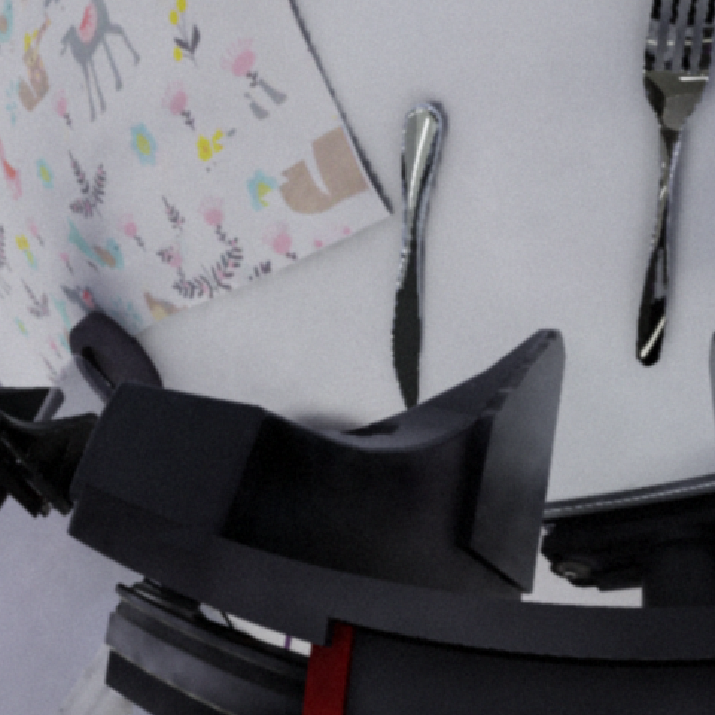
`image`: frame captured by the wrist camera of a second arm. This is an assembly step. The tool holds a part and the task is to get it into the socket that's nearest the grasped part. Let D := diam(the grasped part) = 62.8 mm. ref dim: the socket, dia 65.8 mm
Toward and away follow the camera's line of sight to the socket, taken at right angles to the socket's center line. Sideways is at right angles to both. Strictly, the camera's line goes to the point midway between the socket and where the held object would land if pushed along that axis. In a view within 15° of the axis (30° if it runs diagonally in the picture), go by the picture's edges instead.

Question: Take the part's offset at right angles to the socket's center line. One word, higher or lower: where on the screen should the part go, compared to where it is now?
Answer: lower
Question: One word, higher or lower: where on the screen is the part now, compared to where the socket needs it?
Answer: higher
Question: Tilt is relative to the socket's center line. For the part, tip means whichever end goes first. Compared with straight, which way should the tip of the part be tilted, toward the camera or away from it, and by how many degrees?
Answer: Away from the camera, 7°
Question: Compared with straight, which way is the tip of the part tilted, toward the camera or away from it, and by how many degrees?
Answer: Toward the camera, 7°
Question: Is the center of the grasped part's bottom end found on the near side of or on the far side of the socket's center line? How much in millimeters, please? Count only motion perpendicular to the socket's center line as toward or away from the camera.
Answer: Hard to tell from this view: probably between 1 mm to the near side and 14 mm to the far side. I'd look again from closer, or from another side.
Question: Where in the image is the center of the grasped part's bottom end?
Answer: (97, 383)
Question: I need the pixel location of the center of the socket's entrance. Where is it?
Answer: (107, 378)
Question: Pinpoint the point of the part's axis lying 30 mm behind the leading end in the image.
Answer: (77, 408)
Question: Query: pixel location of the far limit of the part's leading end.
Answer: (92, 388)
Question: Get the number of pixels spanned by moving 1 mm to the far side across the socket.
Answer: 0.4
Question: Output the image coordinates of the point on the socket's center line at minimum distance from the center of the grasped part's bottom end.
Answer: (102, 384)
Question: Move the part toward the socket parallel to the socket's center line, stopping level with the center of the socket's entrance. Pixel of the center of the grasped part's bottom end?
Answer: (102, 377)
